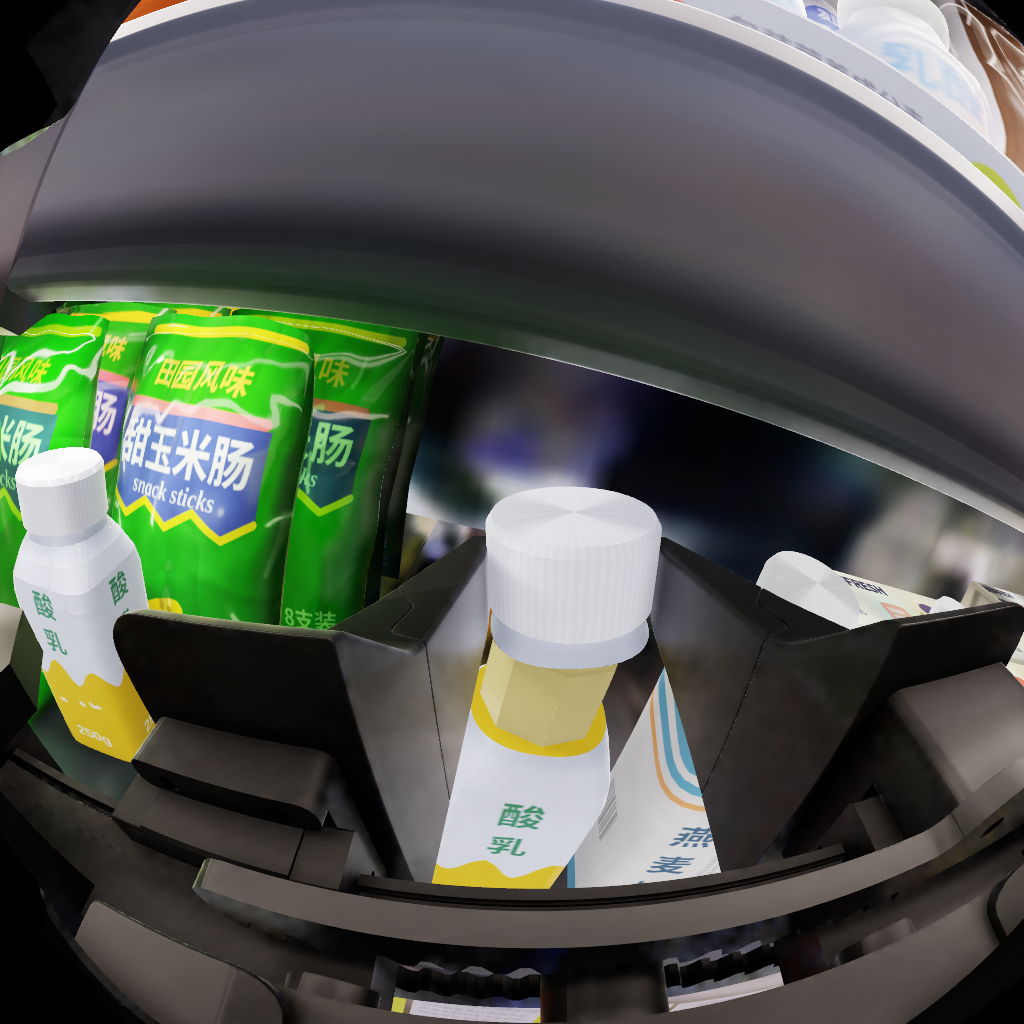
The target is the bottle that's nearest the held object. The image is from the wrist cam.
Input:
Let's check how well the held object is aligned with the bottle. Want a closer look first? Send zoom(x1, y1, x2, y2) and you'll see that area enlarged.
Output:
zoom(440, 450, 690, 700)
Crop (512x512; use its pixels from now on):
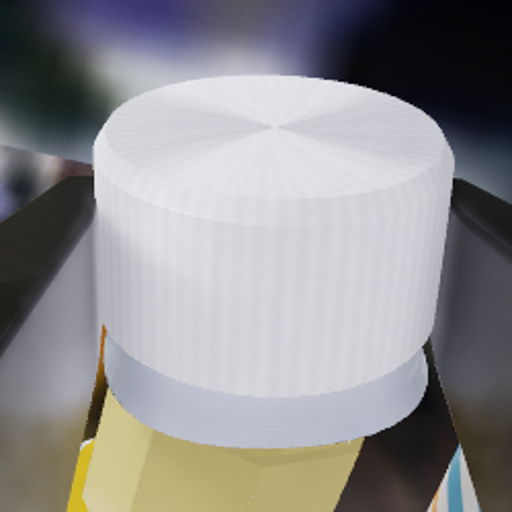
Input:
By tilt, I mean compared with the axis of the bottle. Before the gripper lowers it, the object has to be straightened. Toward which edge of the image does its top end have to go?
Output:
Right
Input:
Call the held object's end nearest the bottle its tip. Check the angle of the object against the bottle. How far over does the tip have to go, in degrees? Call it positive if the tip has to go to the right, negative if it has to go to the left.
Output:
-12.5°
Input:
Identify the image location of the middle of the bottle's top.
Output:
(251, 377)
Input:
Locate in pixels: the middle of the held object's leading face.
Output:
(264, 347)
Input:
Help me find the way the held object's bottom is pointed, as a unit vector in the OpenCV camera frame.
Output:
[0.01, 0.93, 0.36]
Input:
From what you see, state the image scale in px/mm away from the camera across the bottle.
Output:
4.8
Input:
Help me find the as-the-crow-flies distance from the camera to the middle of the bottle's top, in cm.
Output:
11.5 cm
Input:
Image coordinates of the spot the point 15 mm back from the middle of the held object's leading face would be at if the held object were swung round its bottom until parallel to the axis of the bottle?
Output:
(301, 232)
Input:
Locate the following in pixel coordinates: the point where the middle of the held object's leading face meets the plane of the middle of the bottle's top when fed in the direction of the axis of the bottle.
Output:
(254, 377)
